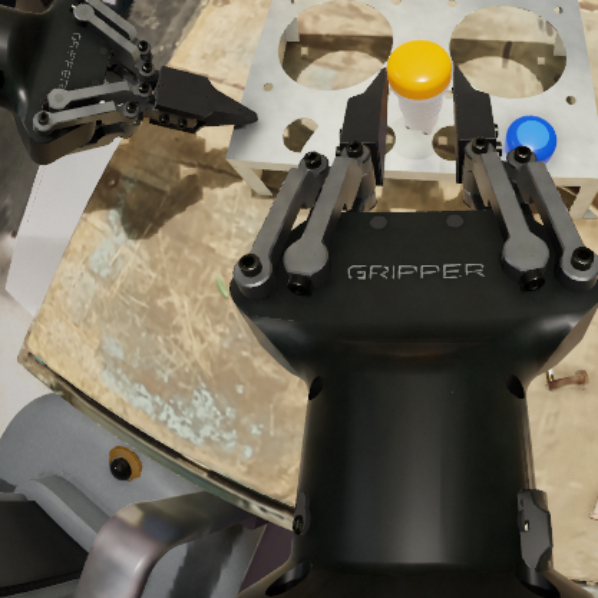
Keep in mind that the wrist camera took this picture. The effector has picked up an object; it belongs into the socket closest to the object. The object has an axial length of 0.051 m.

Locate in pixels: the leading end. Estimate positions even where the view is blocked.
(421, 124)

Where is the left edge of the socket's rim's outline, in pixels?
(431, 141)

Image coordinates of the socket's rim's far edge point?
(452, 124)

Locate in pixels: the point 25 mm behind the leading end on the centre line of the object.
(420, 95)

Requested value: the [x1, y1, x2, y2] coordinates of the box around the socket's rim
[432, 125, 472, 161]

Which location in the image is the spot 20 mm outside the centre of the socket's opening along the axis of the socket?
(454, 123)

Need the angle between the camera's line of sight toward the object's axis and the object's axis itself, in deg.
32

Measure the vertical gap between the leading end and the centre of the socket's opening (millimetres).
19.7

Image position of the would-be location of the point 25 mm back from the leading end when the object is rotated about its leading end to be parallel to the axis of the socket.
(420, 96)

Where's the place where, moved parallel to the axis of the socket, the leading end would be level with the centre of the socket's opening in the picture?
(421, 143)

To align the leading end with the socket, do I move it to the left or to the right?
Right

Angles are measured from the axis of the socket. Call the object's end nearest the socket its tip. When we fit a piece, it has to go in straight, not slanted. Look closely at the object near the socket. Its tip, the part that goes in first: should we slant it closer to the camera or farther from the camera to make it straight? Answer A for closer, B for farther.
B

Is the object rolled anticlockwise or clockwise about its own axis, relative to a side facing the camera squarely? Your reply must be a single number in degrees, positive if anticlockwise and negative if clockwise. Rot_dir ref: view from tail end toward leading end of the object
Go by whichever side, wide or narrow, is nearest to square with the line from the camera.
-24

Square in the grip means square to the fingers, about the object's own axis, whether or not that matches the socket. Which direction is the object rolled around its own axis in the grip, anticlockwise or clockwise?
Clockwise
